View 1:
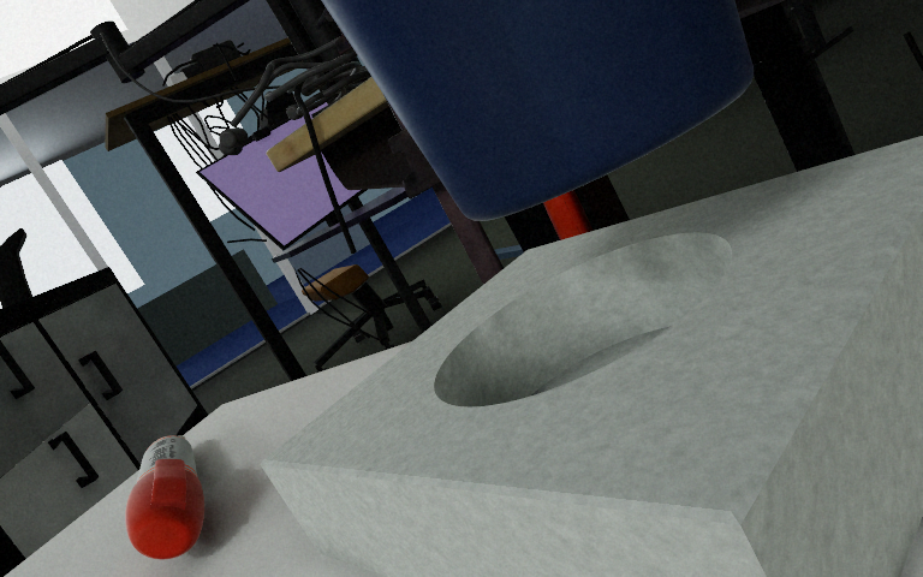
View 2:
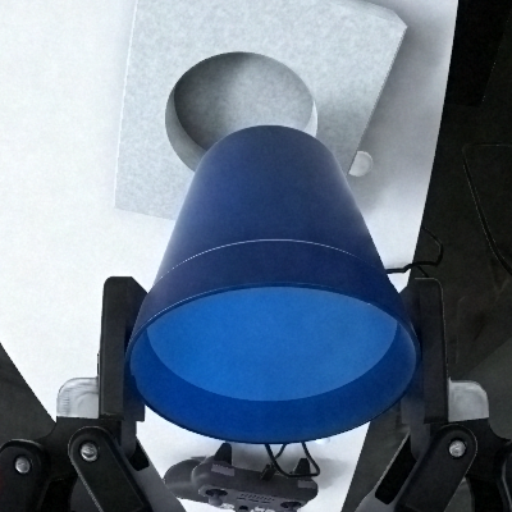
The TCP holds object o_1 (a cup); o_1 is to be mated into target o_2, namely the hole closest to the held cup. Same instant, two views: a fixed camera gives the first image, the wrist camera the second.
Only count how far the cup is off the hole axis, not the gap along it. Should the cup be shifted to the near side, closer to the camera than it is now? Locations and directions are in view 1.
Yes

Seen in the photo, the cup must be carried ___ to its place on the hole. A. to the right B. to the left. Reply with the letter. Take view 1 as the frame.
B
